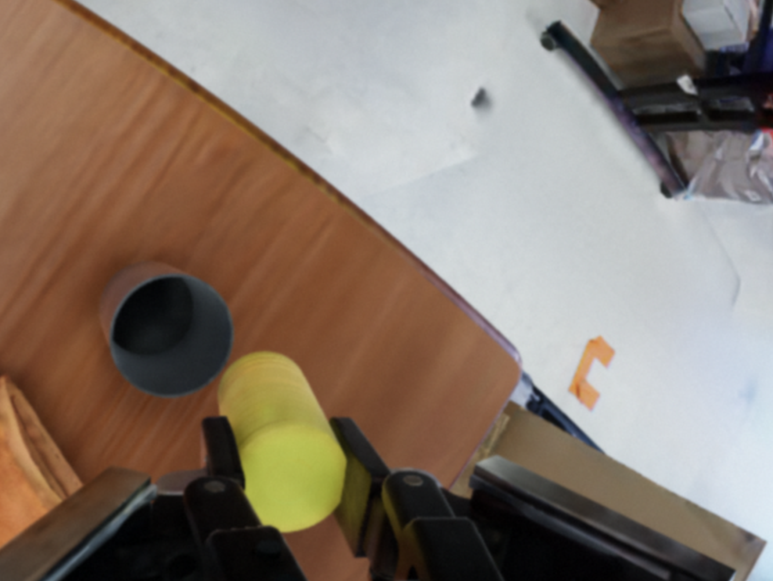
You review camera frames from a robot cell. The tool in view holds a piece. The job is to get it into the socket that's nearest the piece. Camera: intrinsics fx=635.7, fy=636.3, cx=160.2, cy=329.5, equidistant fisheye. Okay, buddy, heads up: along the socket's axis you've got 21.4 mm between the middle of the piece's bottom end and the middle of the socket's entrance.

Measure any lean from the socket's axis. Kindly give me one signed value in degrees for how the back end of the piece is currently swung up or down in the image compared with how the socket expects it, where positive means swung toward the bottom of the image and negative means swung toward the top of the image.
+5°

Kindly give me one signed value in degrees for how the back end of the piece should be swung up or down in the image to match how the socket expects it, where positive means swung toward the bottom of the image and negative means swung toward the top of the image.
-5°

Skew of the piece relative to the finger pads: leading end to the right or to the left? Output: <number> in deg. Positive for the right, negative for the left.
2

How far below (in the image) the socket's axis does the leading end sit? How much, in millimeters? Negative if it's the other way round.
15.7

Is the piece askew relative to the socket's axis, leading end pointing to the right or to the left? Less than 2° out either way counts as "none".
right

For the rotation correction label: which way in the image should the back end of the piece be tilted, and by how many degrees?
Right, 11°
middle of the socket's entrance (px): [172, 336]
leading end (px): [262, 394]
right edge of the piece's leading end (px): [306, 394]
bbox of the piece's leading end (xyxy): [217, 351, 306, 435]
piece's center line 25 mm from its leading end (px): [272, 425]
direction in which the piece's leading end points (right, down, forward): [0.04, -0.26, 0.96]
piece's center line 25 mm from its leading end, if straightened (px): [289, 418]
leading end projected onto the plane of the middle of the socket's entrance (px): [244, 377]
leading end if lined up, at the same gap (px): [185, 350]
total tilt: 12°
